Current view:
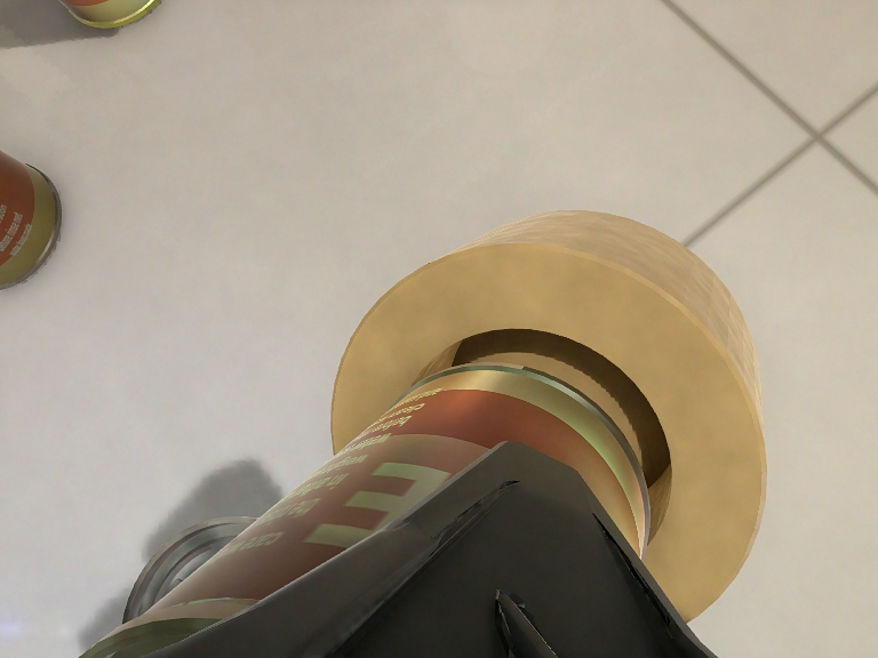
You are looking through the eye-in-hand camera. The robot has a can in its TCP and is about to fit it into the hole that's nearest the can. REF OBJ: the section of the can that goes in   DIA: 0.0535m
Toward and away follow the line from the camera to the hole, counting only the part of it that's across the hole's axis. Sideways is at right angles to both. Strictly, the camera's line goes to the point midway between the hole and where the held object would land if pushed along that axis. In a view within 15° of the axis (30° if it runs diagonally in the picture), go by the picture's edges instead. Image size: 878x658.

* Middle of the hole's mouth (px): (525, 463)
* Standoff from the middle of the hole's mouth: 12.5 mm
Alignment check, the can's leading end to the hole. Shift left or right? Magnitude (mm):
0.5 mm right
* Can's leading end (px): (500, 501)
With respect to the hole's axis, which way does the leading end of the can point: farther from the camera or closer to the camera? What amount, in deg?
4 deg farther
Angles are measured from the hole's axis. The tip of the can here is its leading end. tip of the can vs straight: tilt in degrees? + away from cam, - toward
+4°
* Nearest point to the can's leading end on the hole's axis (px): (508, 492)
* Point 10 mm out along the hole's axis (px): (512, 486)
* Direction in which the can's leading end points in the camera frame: [0.32, -0.22, 0.92]
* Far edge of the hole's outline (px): (467, 561)
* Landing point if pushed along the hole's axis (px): (518, 471)
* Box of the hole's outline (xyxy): [398, 328, 671, 586]
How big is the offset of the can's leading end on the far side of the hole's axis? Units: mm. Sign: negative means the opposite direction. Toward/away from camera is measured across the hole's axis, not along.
2.6
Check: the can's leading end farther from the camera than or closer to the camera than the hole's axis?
Farther
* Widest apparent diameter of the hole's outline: 286 px
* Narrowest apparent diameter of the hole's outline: 245 px
